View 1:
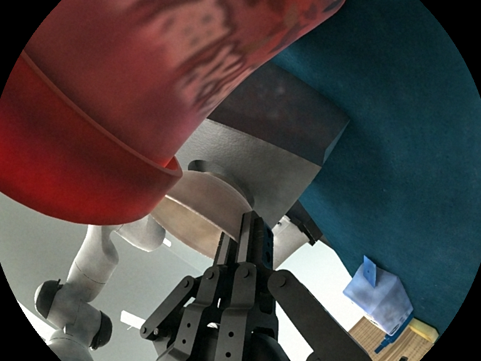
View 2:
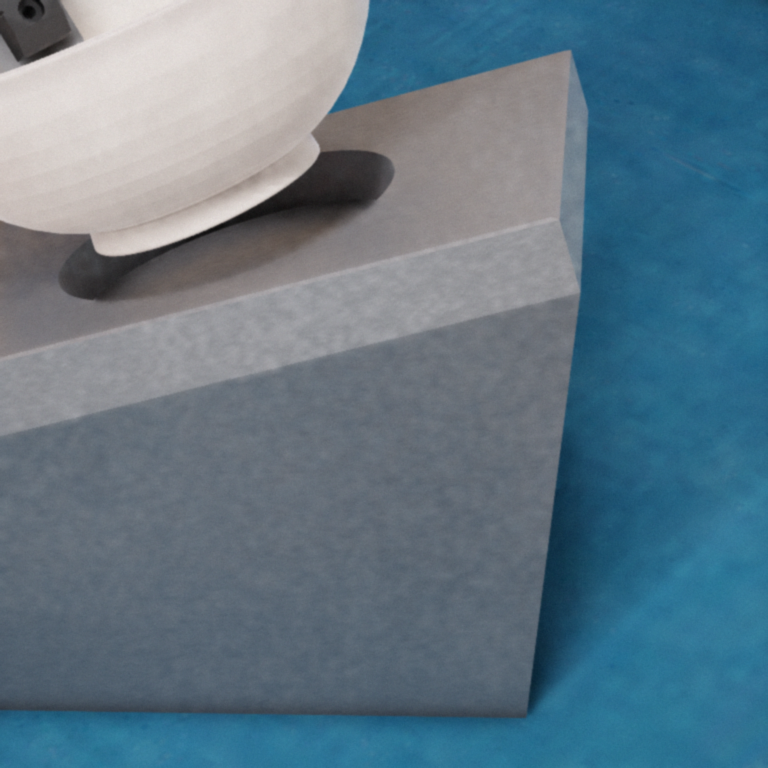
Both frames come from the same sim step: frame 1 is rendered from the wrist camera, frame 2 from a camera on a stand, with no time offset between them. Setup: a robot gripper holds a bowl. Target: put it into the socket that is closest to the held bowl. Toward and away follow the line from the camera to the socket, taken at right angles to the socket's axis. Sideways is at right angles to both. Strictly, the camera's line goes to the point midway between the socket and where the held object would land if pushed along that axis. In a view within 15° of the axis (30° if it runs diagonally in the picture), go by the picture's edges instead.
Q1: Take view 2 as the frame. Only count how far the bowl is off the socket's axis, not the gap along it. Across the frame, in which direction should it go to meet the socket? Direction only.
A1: right
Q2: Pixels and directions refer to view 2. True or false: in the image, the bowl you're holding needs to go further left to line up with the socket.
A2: False
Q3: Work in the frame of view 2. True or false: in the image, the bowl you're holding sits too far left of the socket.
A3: True
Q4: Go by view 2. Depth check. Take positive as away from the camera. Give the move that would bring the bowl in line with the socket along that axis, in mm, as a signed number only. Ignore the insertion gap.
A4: -6.1
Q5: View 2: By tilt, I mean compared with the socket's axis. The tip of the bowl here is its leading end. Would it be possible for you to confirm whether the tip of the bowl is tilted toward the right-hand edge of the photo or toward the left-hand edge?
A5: It is tilted toward the right-hand edge.
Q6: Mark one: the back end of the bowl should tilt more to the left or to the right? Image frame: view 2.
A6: right
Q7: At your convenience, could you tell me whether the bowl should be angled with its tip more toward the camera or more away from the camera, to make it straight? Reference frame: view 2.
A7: Away
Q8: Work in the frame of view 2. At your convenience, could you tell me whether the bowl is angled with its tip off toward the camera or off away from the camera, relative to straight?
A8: Toward
